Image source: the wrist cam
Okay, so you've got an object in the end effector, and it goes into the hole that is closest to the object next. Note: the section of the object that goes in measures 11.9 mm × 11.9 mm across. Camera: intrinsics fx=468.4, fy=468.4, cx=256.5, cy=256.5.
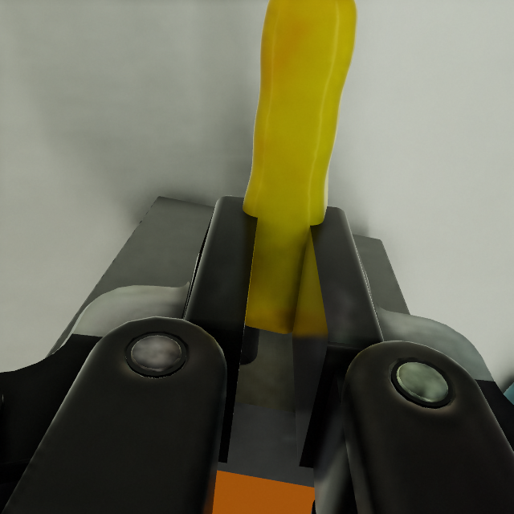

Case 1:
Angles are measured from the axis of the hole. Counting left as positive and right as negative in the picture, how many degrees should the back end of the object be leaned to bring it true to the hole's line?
-4°
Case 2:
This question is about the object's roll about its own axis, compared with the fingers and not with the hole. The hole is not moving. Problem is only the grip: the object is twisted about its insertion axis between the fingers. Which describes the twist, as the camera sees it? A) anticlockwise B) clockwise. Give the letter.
B
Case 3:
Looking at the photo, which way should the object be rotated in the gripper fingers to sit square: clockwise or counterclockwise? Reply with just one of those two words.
counterclockwise
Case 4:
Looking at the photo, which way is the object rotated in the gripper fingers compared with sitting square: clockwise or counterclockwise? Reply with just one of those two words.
clockwise
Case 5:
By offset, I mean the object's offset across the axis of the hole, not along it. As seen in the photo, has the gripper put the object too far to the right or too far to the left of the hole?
It has put it too far to the right.
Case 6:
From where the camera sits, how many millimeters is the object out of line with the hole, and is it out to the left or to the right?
9.1 mm, to the right
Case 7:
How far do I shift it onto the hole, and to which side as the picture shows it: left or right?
9.1 mm to the left
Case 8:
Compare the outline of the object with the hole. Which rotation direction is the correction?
Counterclockwise
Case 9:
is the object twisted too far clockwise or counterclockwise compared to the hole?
clockwise
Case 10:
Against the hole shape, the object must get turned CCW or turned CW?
CCW
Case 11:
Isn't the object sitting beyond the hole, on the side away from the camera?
Yes
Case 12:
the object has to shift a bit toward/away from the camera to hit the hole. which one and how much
toward, 1.0 mm
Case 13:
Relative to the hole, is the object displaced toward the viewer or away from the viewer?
Away from the viewer
